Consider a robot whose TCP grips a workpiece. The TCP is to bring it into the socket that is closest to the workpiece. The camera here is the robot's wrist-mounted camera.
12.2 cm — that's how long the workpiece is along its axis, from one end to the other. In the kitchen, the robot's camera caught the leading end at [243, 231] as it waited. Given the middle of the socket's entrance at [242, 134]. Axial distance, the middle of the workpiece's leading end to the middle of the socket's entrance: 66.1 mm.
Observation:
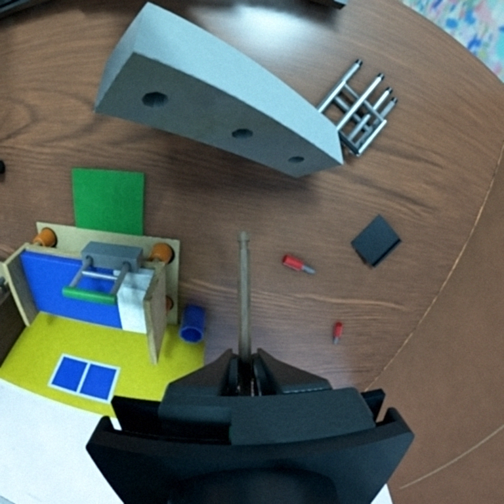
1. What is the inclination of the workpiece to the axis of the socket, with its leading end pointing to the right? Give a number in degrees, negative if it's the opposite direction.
3
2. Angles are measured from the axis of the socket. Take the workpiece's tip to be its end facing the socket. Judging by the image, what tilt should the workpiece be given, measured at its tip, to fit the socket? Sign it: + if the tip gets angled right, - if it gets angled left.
-3°
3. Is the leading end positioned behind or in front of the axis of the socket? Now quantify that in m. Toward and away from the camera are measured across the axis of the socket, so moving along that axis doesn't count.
behind, 0.0003 m
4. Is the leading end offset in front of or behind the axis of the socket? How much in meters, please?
behind, 0.0003 m
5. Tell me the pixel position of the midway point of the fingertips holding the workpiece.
[244, 356]
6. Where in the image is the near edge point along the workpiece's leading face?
[243, 230]
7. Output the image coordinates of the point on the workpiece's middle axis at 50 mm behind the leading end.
[244, 313]
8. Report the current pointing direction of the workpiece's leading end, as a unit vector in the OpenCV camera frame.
[-0.01, -1.00, 0.05]
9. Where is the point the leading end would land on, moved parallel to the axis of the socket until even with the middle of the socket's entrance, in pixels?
[237, 134]
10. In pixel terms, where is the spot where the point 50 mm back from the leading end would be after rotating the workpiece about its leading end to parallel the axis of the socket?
[248, 313]
